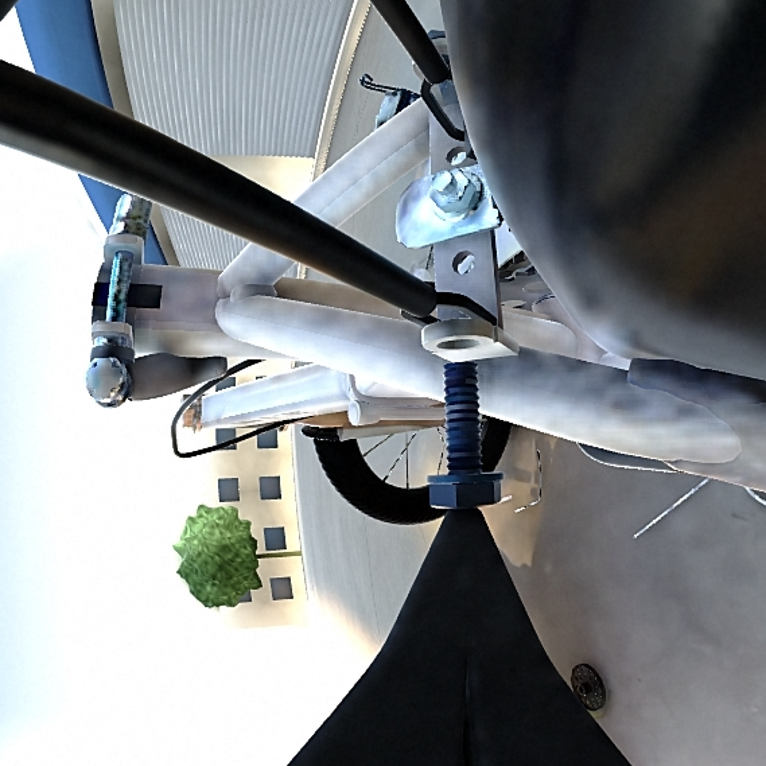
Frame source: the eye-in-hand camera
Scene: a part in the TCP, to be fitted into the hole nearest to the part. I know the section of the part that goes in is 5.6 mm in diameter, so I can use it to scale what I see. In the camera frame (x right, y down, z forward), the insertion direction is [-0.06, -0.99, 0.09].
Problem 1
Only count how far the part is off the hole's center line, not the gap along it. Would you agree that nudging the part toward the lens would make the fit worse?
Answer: Yes
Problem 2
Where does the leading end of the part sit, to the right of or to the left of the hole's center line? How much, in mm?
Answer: 0 mm
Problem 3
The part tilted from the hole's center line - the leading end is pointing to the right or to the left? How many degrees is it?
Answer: right, 0.6°
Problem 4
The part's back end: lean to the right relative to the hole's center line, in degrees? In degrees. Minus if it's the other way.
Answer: -0.6
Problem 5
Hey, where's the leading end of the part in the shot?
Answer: [460, 366]
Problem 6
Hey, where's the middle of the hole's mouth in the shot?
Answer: [458, 344]
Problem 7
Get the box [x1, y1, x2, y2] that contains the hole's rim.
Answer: [437, 339, 479, 349]
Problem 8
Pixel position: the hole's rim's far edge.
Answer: [458, 349]
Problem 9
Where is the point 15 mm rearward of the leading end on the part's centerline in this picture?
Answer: [464, 460]
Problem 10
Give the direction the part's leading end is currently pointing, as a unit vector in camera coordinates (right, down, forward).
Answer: [-0.05, -0.99, 0.12]
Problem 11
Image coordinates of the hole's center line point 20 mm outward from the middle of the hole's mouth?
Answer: [464, 464]
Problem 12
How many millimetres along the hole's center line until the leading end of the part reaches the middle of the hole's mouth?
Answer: 4 mm
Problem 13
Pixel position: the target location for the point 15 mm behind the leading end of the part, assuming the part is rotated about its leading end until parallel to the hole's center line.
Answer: [465, 460]
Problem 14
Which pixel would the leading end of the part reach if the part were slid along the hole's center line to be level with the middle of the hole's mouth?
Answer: [459, 339]
